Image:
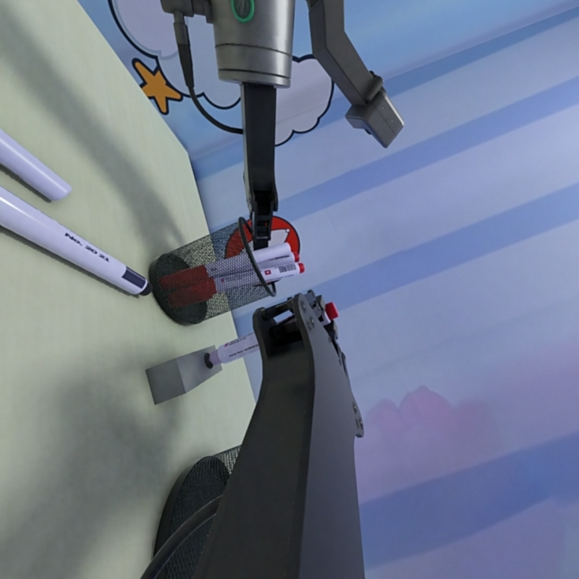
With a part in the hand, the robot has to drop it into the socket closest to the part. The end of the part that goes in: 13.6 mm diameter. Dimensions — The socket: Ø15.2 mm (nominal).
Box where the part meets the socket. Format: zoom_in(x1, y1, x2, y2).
zoom_in(160, 320, 260, 420)
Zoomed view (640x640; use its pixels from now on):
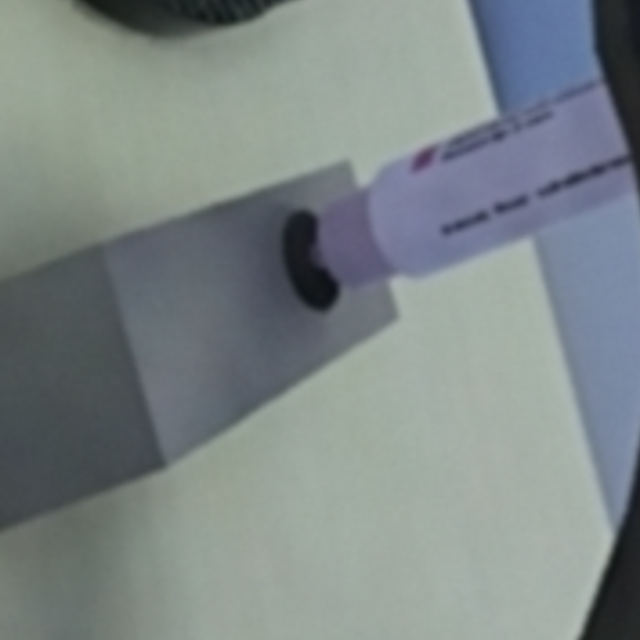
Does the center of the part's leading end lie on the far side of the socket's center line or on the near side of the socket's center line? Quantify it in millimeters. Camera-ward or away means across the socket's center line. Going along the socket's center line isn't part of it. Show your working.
Leading end at (314, 257), socket at (312, 260)
Gap along the axis ≈ 1.4 mm
Pushed straight in, it lands at (305, 260)
Its miss has a component of 6.9 px to the near side
Scale that way ≈ 3.7 px/mm
Offset = 6.9 / 3.7 = 1.9 mm
=> 1.9 mm to the near side
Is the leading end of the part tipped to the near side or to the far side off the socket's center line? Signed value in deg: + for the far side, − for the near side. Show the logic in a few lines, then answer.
If it were straight, the part would be seen about 61° from end-on
It's seen about 52° from end-on
Its rear end leans 61 - 52 = 9° to the near side, so its leading end points to the far side
=> 9
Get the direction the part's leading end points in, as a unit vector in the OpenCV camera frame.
[-0.89, 0.40, 0.22]
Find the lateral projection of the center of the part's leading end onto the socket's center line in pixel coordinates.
(321, 256)
